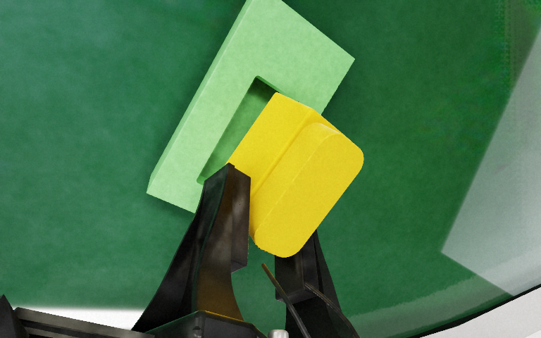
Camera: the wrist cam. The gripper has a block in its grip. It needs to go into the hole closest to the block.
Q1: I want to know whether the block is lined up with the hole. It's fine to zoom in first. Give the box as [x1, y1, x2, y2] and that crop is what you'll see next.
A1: [100, 0, 330, 230]
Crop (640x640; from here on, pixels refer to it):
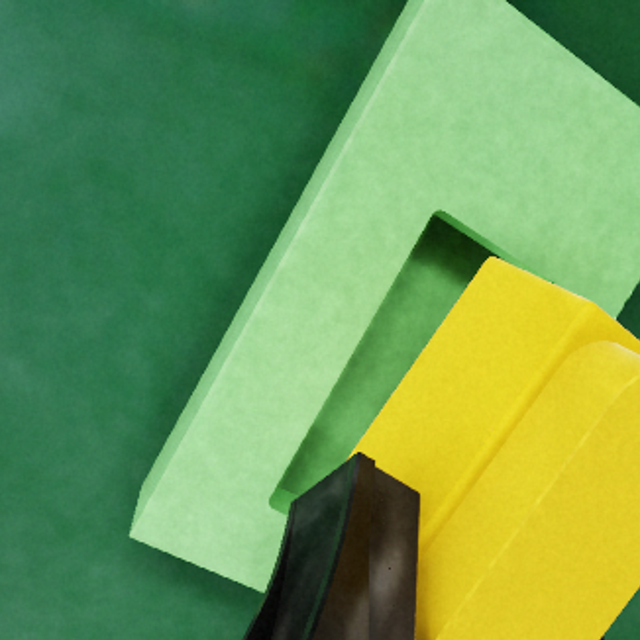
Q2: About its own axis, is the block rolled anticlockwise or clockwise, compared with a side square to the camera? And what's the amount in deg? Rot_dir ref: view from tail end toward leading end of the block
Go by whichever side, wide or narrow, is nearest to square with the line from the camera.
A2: anticlockwise, 10°
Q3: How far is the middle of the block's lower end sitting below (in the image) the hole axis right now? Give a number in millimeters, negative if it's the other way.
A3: 4
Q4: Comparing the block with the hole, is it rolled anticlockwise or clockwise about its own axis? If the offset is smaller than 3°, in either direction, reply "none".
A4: clockwise
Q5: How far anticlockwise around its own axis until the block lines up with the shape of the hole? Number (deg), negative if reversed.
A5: 5
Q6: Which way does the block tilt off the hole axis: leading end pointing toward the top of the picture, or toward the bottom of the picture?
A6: up
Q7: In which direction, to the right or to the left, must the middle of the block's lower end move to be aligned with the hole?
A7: left
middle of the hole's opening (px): (425,402)
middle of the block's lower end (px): (454,427)
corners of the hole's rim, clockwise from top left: (436,206), (582,301), (416,574), (265,505)
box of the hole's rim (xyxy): [265, 206, 582, 574]
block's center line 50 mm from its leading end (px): (572,540)
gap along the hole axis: 4 mm
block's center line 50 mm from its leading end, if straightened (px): (535,514)
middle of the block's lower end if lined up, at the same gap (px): (430,407)
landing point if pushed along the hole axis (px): (449,421)
